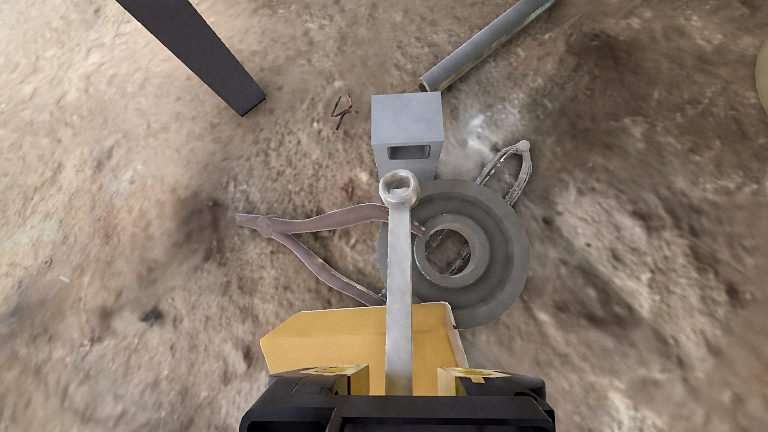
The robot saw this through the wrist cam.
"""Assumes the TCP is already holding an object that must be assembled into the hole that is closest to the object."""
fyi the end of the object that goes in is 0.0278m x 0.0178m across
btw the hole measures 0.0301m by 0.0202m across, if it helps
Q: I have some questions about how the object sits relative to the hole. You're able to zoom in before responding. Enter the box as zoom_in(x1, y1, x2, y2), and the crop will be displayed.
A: zoom_in(300, 70, 540, 310)
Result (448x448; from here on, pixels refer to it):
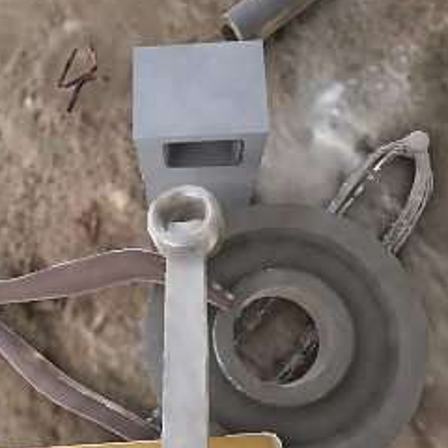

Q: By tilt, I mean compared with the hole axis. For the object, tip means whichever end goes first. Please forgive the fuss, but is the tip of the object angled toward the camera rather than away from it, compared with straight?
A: No

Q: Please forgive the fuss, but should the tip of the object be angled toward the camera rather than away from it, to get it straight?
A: Yes

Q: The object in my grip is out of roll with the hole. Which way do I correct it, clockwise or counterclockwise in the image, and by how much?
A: Clockwise, by 9°.

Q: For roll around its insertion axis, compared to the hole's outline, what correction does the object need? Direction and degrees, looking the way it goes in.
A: Clockwise 9°

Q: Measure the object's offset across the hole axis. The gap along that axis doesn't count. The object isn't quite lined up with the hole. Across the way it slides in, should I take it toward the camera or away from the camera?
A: away

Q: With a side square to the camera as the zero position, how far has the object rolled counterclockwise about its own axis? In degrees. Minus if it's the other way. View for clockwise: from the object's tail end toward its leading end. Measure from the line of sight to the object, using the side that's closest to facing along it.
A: 10

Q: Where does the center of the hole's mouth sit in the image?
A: [203, 154]

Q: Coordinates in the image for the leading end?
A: [185, 196]

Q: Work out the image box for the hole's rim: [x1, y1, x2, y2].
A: [165, 140, 241, 167]

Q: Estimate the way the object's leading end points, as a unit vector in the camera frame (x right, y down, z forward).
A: [0.01, -0.88, 0.47]

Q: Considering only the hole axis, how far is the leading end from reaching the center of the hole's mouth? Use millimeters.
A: 20 mm

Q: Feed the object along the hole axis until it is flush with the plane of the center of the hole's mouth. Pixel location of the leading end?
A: [184, 149]

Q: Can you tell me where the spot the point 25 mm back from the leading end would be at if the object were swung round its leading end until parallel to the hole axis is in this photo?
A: [187, 256]

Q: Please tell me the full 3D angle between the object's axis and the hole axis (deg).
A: 13
